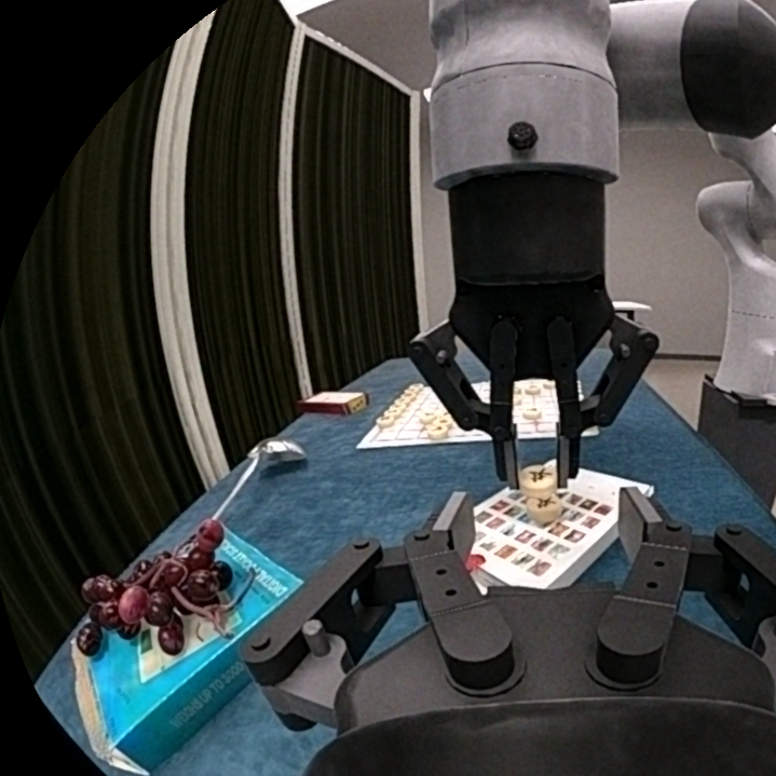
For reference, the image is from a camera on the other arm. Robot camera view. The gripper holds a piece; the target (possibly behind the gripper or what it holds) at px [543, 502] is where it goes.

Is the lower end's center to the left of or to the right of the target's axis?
left
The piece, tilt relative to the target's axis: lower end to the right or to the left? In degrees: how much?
0.1° right
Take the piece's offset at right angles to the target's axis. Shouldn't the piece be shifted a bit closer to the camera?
No
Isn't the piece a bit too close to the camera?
Yes
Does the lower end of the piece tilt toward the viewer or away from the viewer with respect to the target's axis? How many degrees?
4.9° away
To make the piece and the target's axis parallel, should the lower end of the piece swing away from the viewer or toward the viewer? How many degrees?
4.9° toward
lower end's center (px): [538, 488]
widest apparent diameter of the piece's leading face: 39 px
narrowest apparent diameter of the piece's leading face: 23 px
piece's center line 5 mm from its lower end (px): [538, 481]
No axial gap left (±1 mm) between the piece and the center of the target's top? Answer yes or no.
no
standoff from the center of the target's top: 21.7 mm
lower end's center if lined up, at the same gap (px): [543, 475]
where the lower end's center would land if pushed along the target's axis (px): [539, 515]
